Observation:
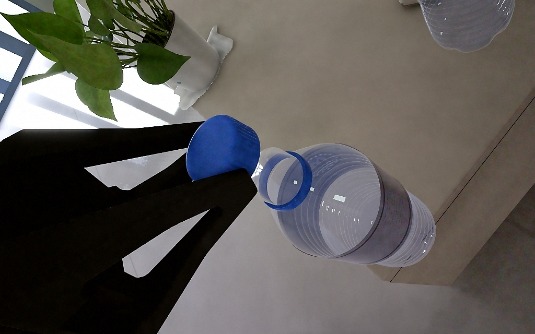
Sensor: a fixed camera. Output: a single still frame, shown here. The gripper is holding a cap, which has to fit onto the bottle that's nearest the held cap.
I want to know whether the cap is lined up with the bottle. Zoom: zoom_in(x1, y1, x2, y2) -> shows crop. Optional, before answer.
zoom_in(180, 90, 320, 230)
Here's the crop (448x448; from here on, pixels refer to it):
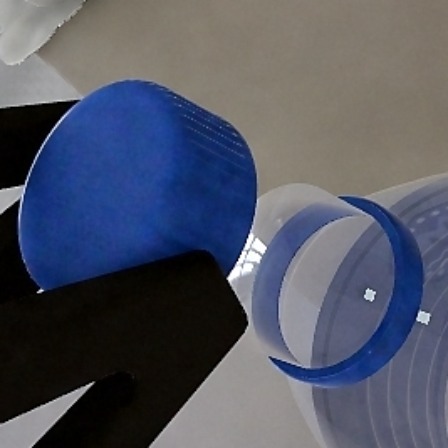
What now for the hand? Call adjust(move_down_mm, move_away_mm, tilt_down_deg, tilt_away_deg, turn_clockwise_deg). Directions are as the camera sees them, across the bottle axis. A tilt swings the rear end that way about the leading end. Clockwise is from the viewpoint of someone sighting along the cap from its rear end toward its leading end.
adjust(-0.2, 0.1, 2, 1, 0)
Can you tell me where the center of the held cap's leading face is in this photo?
[168, 220]
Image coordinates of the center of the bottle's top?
[279, 266]
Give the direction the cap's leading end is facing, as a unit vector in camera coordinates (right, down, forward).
[0.61, 0.32, 0.73]
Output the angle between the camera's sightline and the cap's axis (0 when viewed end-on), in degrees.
49
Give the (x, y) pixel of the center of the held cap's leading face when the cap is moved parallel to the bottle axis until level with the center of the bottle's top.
[279, 267]
